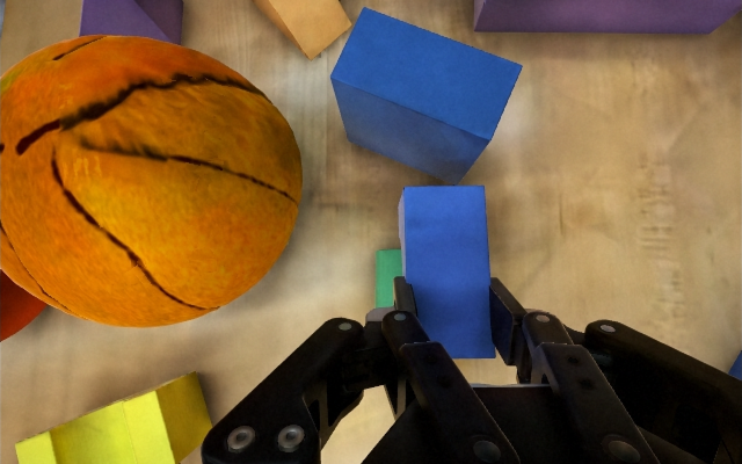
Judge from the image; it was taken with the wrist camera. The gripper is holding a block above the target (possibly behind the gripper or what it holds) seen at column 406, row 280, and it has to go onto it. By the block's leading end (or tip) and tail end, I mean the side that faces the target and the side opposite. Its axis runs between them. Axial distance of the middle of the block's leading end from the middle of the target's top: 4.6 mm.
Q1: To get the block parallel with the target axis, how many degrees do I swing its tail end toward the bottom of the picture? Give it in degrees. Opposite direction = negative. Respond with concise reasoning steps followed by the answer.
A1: Leading end at [433, 272]
30 mm back along its center line: [444, 270]
If it were straight, that would be at [441, 271]
The difference has a component of 1.8 px toward the top of the picture
At about 2.21 px/mm, that's 1.8 / 2.21 = 0.8 mm
Its tail end leans asin(0.8 / 30) = 2° that way, so its leading end points toward the bottom of the picture
Answer: 2
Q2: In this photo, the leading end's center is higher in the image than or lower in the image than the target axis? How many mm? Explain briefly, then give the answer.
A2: Leading end at [433, 272], target at [406, 280]
Gap along the axis ≈ 4.6 mm
Pushed straight on, it lands at [432, 272]
Its miss has a component of 8.0 px toward the top of the picture
Scale that way ≈ 1.83 px/mm
Offset = 8.0 / 1.83 = 4.4 mm
Answer: 4.4 mm higher
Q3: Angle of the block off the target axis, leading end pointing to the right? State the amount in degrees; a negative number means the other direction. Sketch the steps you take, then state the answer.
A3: Leading end at [433, 272]
30 mm back along its center line: [444, 270]
If it were straight, that would be at [441, 271]
The difference has a component of 3.2 px to the right
At about 2.22 px/mm, that's 3.2 / 2.22 = 1.4 mm
Its tail end leans asin(1.4 / 30) = 3° that way, so its leading end points to the left
Answer: -3
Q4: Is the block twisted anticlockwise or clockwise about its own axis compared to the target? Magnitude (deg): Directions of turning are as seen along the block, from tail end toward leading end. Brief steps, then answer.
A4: Across its leading end, its midline runs from [430, 204] to [436, 344]
Matched to the target, that would run from [431, 204] to [435, 344]
So it's rolled about 1° anticlockwise
Answer: 1° anticlockwise
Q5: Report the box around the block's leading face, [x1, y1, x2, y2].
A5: [397, 204, 471, 345]
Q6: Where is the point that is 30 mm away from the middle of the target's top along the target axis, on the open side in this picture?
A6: [409, 281]
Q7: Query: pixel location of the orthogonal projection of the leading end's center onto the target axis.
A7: [407, 280]
